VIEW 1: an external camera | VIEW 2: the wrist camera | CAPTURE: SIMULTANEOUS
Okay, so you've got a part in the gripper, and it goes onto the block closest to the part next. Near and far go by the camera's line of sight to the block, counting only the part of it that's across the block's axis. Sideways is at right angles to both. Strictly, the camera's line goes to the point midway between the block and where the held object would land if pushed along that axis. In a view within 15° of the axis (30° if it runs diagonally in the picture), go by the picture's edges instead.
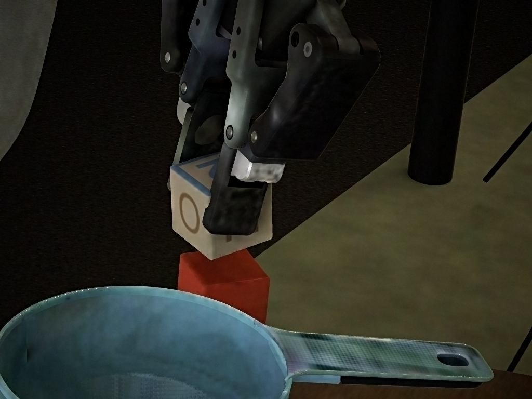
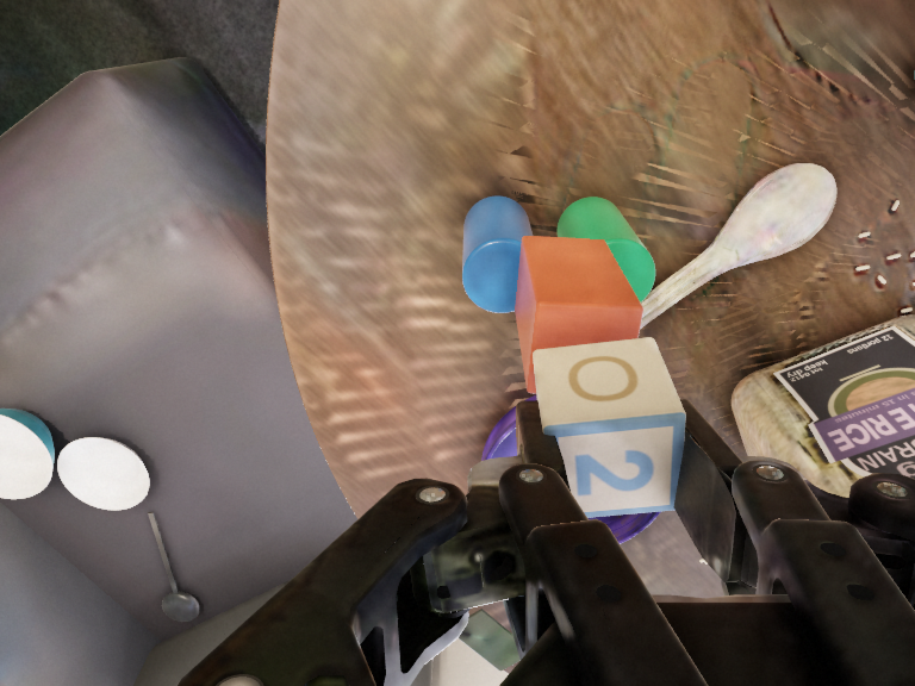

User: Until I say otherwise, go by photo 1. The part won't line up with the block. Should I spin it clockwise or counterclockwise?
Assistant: Spin it 11° clockwise.

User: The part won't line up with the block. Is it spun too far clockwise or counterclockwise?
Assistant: It's spun 11° too far counterclockwise.

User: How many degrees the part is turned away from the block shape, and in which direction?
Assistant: 11° counterclockwise

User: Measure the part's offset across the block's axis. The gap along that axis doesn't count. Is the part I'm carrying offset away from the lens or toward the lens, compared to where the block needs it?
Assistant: It's offset toward the lens.

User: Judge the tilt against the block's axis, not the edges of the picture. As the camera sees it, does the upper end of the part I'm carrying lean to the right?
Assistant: No

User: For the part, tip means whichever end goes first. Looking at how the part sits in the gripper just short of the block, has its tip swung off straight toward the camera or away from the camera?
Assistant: Its tip has swung 3° away from the camera.

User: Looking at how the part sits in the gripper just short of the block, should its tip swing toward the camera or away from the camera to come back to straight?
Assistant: Its tip should swing 3° toward the camera.

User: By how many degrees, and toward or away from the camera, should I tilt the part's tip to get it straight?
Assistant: 3 degrees, toward the camera.

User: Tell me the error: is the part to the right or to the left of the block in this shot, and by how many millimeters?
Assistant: To the left, 2.2 millimeters
